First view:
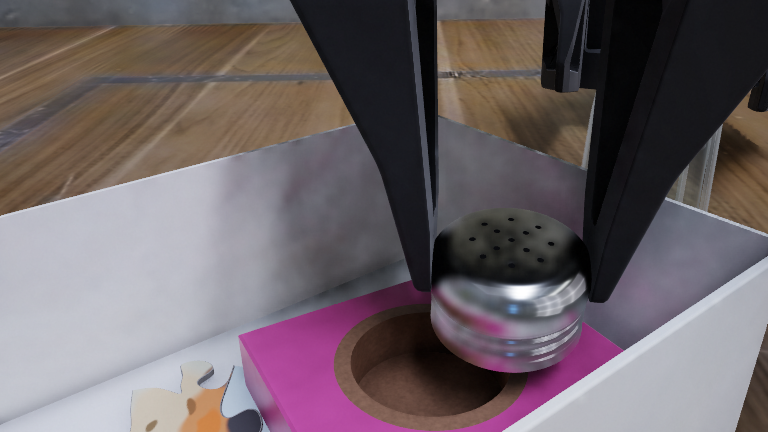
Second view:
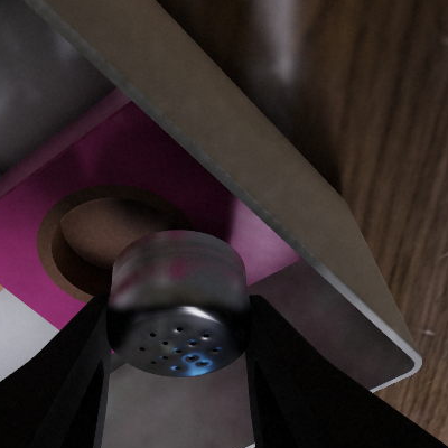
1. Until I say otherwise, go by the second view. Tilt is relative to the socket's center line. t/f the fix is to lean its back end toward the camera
true
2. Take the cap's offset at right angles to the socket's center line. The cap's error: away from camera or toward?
Toward the camera.
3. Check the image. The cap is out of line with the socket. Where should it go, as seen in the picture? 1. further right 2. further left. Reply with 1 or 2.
2
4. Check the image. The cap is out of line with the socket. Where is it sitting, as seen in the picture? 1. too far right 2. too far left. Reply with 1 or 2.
1
